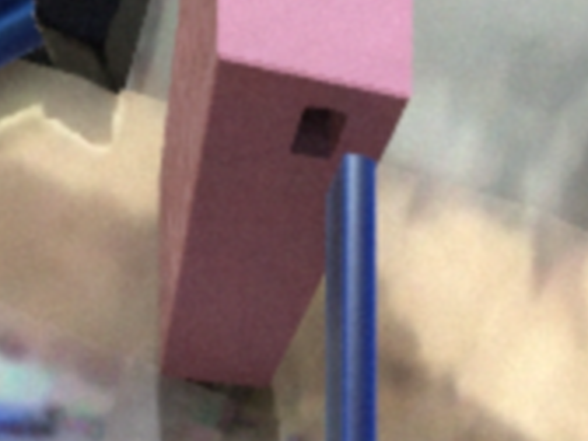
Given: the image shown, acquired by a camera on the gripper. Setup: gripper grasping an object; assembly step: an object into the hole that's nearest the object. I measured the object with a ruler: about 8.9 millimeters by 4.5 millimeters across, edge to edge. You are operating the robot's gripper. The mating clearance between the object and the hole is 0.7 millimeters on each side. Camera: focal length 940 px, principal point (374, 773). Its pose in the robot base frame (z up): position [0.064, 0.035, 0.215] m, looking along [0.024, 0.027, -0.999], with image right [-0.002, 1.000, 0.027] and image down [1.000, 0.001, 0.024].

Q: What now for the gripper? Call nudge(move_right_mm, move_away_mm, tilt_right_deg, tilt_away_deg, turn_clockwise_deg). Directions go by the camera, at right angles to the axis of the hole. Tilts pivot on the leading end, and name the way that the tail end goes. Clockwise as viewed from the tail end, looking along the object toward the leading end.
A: nudge(-4.3, 1.9, 0, 6, -3)
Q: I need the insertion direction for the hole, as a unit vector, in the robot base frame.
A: [-1.00, 0.00, 0.00]
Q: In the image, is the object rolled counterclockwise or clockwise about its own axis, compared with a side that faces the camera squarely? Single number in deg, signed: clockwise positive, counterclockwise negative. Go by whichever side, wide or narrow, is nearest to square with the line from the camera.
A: 18.1
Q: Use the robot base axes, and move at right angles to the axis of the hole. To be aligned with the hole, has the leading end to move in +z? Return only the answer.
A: no
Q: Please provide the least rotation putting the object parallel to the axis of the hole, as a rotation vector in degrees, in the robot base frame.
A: [0, 6, 0]
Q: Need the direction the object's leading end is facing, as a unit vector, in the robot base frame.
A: [-0.99, 0.00, -0.10]
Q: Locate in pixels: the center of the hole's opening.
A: (318, 133)
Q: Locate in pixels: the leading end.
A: (350, 177)
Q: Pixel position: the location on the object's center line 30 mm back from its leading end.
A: (350, 398)
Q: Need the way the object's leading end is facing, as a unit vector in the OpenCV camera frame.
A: [0.00, -1.00, 0.08]
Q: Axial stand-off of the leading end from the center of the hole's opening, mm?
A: 6.8 mm
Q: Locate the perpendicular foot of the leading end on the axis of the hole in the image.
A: (318, 185)
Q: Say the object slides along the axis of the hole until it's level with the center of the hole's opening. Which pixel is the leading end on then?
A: (350, 124)
